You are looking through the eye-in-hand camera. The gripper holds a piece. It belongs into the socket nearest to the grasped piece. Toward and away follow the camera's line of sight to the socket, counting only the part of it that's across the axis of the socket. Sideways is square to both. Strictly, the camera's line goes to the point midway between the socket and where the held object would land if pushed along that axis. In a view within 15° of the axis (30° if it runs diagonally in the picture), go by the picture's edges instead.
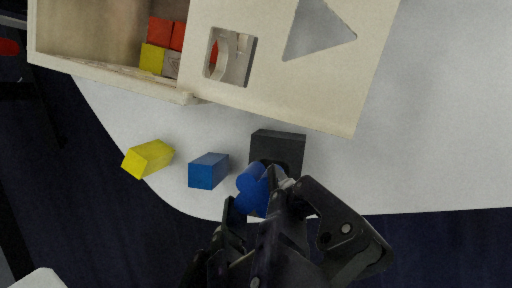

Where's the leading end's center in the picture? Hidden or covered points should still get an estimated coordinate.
(264, 180)
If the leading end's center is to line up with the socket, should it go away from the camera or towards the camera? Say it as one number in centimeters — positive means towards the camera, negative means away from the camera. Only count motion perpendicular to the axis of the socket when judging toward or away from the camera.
-0.63
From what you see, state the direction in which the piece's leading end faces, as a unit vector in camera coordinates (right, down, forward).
[0.22, -0.18, 0.96]
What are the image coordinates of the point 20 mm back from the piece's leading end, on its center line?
(260, 188)
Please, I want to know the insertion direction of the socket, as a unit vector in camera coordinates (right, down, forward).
[0.21, -0.19, 0.96]
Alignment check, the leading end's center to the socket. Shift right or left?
right
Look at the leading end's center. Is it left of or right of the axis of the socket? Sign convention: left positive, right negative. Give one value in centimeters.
0.40
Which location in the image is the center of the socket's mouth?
(271, 176)
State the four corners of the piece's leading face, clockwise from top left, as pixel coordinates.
(248, 159), (285, 165), (281, 201), (245, 194)
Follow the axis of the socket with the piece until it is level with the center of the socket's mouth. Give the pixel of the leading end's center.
(270, 169)
